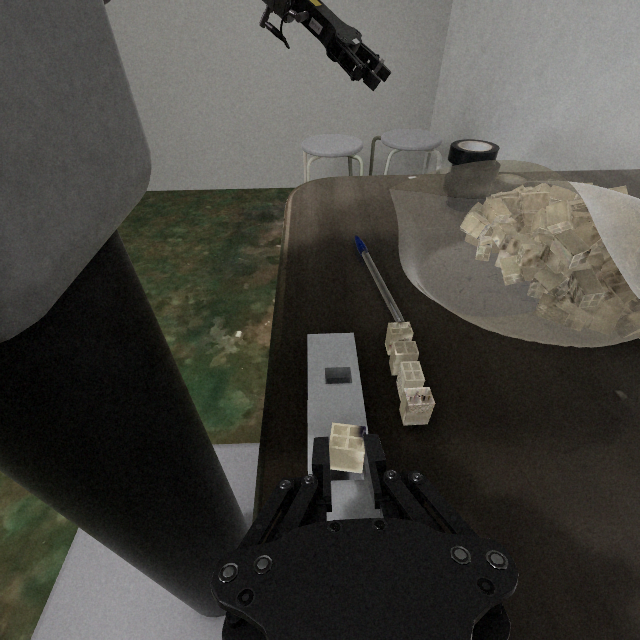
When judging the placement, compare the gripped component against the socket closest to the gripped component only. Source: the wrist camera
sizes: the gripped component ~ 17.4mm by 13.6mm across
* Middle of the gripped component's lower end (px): (346, 458)
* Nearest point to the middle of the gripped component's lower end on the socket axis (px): (346, 461)
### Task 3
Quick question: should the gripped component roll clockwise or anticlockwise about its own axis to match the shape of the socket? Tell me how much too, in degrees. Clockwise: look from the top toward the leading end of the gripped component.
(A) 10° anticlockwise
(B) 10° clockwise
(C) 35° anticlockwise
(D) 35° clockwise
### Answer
A
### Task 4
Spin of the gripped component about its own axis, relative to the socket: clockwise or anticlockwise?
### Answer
Clockwise
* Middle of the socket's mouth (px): (346, 467)
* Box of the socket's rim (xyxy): [329, 454, 364, 480]
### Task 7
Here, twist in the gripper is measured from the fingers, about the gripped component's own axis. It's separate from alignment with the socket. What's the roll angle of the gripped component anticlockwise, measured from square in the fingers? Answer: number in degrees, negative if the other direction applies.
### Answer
-9
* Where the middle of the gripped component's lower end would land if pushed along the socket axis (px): (346, 464)
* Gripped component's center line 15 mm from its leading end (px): (347, 445)
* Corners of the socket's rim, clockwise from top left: (329, 455), (361, 454), (364, 479), (330, 480)
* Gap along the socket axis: 6.4 mm
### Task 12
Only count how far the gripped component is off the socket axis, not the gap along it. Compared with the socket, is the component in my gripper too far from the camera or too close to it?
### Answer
It's too far from the camera.
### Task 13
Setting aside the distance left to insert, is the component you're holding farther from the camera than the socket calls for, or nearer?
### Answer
Farther
